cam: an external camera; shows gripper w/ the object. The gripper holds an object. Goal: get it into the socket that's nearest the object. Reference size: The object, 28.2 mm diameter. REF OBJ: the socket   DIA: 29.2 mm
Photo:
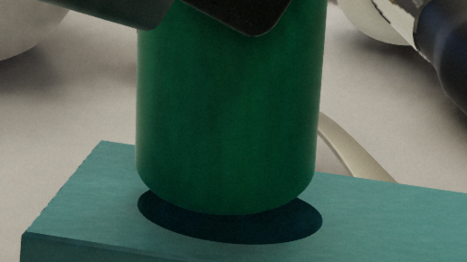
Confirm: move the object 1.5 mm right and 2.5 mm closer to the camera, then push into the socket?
No. Tilt the object's rear end 2° right and 16° farther from the camera, pivoting on its leading end. Then make that move, and guide it straight in.

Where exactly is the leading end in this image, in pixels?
[224, 164]

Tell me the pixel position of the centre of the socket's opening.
[229, 211]

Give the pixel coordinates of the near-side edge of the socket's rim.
[226, 243]

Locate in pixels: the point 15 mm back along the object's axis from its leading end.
[228, 83]

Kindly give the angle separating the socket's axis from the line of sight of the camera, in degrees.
71

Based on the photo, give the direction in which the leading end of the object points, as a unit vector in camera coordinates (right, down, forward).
[0.00, 0.84, 0.54]

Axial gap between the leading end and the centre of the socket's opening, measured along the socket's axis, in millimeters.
6.8 mm

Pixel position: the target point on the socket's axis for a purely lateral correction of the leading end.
[233, 170]

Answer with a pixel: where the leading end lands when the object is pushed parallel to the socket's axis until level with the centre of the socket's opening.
[220, 205]
